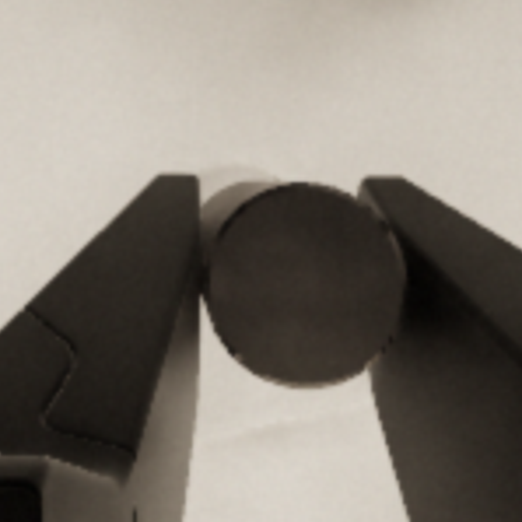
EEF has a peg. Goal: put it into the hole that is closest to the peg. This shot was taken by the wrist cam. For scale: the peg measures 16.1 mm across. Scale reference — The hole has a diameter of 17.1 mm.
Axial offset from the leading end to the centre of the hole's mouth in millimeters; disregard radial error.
Hard to tell when looking along the axis: about 21 to 39 mm. A side view would help.

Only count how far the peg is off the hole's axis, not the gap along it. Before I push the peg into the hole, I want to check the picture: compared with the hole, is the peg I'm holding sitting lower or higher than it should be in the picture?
higher

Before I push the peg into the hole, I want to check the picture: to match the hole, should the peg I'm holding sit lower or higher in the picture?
lower

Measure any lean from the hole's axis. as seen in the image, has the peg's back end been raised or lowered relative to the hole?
it's been raised.

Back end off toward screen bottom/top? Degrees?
Toward screen top, 9°
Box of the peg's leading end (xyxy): [188, 180, 320, 313]

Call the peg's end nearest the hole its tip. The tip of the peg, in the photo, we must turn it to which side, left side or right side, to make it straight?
left

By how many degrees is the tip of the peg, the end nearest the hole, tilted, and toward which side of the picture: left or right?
4° to the right
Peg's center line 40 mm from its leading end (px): (292,275)
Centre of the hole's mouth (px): (234,217)
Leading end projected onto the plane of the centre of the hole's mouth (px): (224,202)
